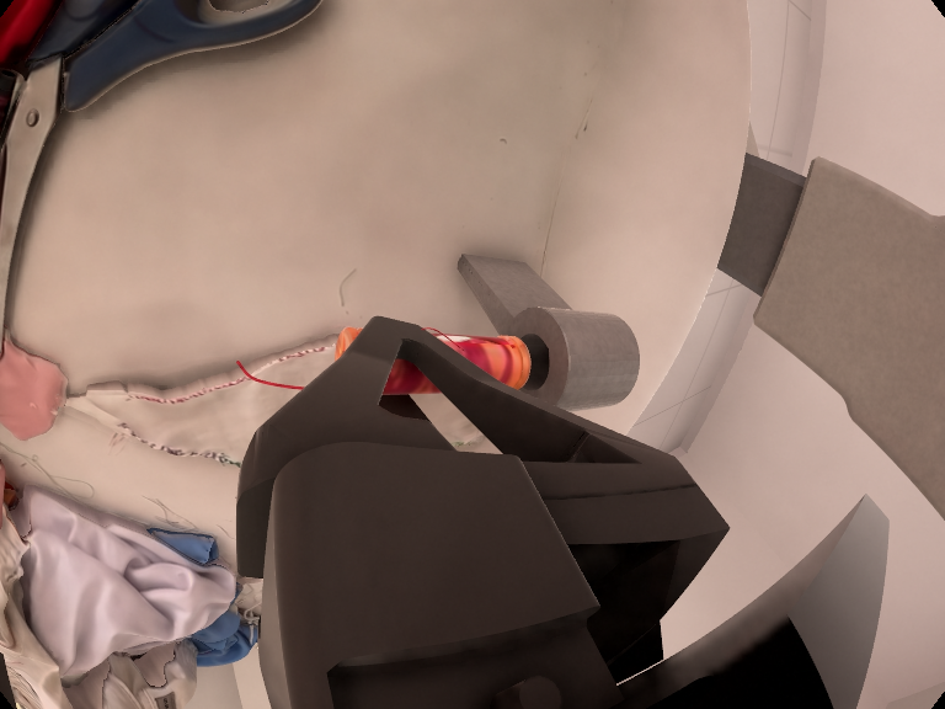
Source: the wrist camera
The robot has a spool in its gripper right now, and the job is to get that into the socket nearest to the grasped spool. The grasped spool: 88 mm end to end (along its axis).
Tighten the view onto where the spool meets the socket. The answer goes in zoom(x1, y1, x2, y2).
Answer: zoom(350, 210, 620, 480)
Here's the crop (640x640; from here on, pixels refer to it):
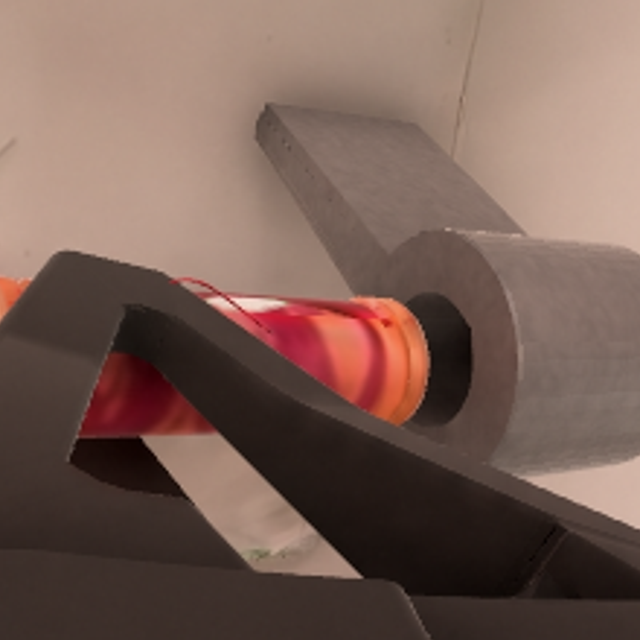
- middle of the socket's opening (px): (429, 359)
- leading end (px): (388, 364)
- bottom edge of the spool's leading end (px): (388, 429)
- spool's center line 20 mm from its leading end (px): (274, 363)
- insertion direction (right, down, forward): [0.86, -0.01, 0.50]
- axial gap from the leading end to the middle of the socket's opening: 7.3 mm
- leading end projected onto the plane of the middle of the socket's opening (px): (428, 363)
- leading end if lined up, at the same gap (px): (390, 360)
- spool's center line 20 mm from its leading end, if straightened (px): (267, 367)

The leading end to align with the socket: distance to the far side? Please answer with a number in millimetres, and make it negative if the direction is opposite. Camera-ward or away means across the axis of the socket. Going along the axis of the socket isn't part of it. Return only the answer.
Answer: -0.4

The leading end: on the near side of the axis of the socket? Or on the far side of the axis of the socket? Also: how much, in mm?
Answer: 0.4 mm to the far side

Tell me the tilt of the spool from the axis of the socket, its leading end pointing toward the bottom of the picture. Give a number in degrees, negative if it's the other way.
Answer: 2

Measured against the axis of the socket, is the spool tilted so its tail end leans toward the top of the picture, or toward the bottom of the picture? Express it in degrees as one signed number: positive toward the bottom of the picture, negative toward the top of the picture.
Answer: -2

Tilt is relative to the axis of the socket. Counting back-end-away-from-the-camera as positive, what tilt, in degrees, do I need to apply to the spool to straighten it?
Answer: 5 degrees
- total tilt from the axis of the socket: 5°
